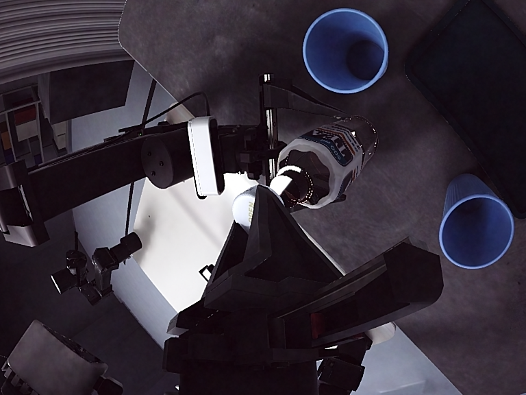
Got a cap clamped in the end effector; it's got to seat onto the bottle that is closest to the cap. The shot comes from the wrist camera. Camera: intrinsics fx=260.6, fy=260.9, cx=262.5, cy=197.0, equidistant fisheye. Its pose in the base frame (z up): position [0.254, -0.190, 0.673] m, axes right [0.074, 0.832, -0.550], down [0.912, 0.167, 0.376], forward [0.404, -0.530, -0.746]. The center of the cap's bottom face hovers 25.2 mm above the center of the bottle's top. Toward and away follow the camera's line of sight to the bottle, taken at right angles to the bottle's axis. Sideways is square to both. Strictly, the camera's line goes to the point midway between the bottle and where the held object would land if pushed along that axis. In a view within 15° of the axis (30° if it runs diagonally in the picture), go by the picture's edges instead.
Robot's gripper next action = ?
It's lined up and straight, so slide it straight on.
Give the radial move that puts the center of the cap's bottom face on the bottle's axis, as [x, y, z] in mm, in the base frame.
[-0.3, -0.3, 0.0]
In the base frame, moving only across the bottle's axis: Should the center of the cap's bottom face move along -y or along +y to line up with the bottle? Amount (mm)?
0.3 mm -y
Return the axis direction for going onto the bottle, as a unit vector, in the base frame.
[0.00, 0.00, -1.00]
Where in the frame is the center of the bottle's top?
(284, 191)
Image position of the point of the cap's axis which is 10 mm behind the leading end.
(255, 213)
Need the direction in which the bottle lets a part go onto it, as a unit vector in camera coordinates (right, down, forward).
[0.55, -0.38, 0.75]
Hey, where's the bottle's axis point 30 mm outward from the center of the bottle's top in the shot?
(260, 209)
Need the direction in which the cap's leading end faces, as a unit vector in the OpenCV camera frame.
[0.55, -0.37, 0.74]
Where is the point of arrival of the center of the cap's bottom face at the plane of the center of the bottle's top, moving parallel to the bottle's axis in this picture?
(284, 192)
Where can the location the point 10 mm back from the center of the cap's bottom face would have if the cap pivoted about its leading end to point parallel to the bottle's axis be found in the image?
(255, 213)
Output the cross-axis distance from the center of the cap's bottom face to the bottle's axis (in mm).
0.4
